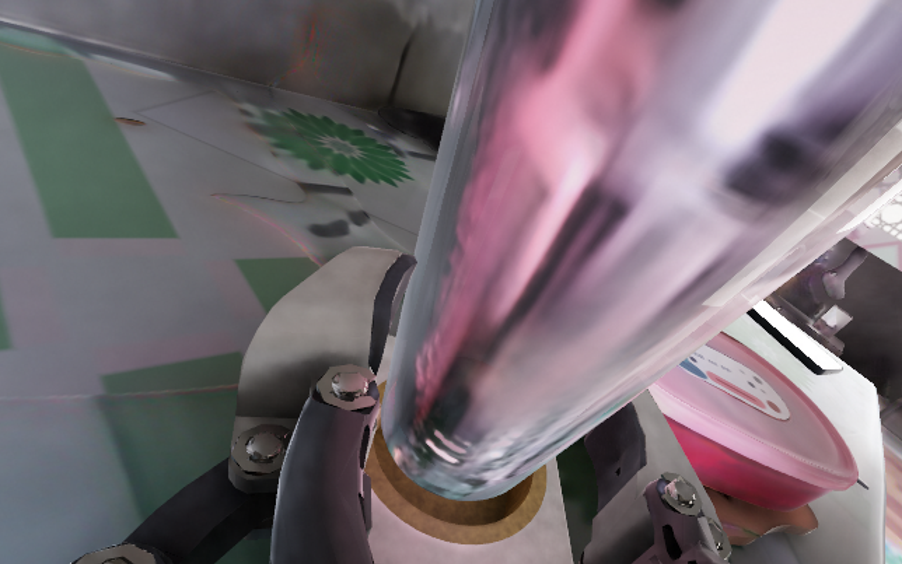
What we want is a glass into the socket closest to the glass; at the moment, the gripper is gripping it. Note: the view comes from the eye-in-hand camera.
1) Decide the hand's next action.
Tilt the glass's rear end 10.4° to the far side, pivoting on its lower end. Move the glass 2.9 mm right. Then push it straight in.
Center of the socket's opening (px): (458, 443)
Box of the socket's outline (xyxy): [373, 379, 533, 525]
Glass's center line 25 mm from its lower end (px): (486, 384)
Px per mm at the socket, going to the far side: 2.2
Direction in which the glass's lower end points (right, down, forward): [-0.39, 0.62, 0.68]
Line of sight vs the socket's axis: 42.4°
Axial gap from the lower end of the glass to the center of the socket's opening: 7.0 mm
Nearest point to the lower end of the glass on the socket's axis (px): (466, 430)
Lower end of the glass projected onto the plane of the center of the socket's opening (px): (451, 437)
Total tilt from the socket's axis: 10.4°
